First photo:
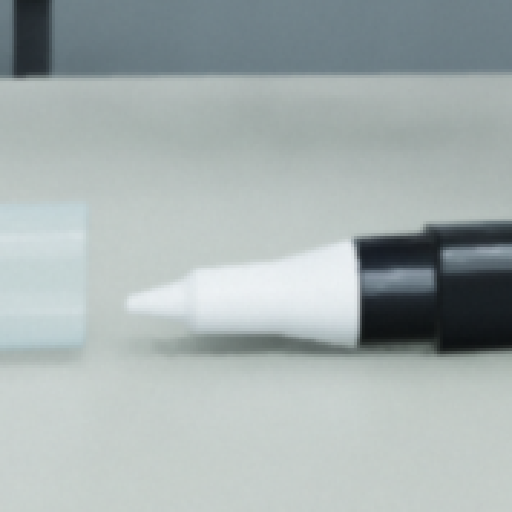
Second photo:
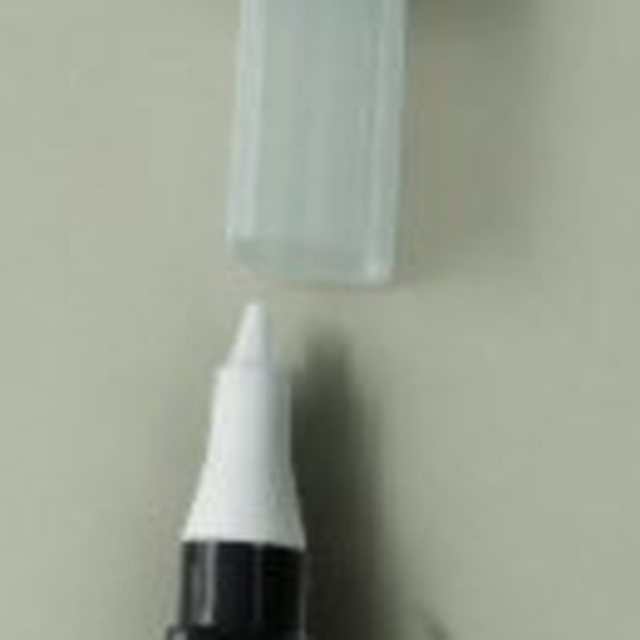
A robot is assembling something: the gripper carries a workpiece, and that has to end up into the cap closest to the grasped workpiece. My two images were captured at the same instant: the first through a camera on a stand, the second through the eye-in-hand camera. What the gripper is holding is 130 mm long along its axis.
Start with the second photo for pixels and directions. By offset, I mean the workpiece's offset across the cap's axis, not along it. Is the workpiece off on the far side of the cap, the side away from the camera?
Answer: Yes

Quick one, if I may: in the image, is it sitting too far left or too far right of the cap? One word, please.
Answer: left

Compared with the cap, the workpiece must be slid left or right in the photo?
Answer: Right

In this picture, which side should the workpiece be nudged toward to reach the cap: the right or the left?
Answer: It should be nudged toward the right.
